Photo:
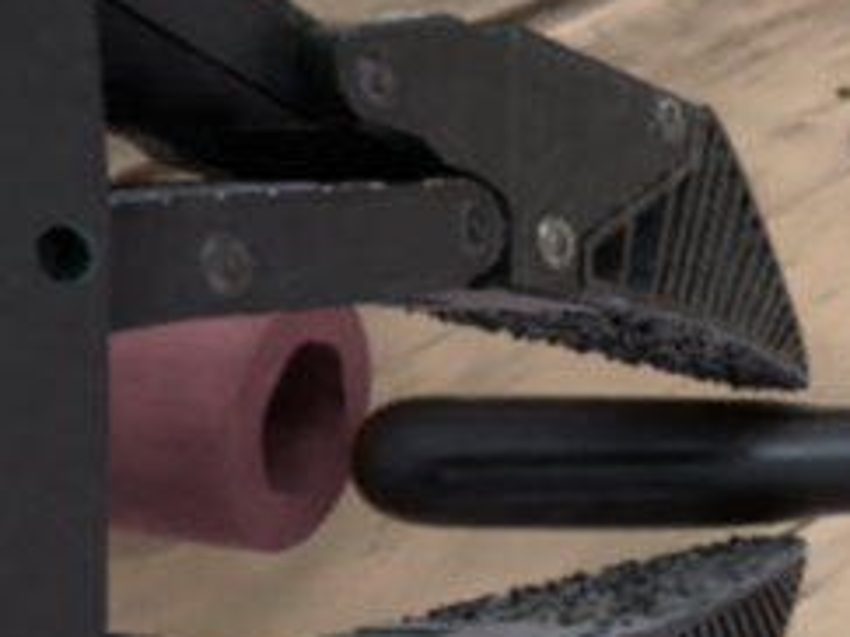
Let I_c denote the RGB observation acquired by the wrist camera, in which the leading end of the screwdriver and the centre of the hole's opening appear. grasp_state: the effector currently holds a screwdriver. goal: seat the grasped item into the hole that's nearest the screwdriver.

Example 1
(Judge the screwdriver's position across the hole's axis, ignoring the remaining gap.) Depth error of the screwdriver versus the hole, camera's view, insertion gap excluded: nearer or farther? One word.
farther
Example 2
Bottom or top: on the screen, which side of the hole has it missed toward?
bottom
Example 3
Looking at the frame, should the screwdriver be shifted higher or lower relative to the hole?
Higher
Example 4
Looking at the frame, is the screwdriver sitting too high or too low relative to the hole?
Too low
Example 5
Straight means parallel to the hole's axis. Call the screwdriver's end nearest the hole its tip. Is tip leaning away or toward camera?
away
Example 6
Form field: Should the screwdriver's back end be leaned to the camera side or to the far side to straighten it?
The back end should be leaned 3° to the far side.
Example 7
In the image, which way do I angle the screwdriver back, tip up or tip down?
Tip up
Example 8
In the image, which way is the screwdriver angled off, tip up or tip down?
Tip down
